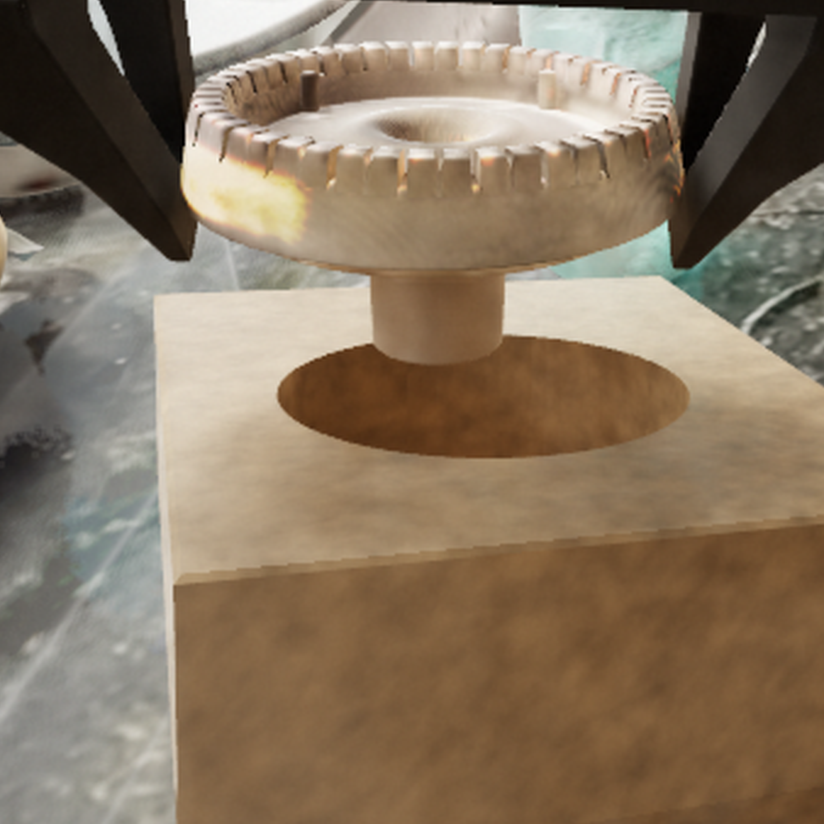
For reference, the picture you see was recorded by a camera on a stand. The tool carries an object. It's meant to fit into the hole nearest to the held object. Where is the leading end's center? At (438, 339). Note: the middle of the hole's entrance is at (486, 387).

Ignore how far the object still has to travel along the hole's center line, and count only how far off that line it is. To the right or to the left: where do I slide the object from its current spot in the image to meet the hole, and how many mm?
To the right, 7 mm
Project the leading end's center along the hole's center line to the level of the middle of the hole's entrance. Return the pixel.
(437, 387)
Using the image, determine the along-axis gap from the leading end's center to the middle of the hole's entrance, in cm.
0.7
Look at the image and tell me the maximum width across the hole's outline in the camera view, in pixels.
413
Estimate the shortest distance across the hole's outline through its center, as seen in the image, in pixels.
124
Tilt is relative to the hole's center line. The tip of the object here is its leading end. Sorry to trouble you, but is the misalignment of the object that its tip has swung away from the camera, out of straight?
Yes
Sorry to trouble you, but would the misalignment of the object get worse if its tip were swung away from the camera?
Yes
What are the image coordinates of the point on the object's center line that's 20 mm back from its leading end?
(437, 211)
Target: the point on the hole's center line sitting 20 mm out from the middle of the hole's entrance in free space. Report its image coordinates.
(488, 256)
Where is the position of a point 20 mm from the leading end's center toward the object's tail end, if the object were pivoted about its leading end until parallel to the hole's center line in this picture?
(440, 206)
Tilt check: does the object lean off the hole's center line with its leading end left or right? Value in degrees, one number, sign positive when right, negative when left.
1
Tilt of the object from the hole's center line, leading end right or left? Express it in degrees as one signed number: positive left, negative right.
-1
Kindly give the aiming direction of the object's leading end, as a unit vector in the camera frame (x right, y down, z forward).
[-0.04, 0.95, 0.32]
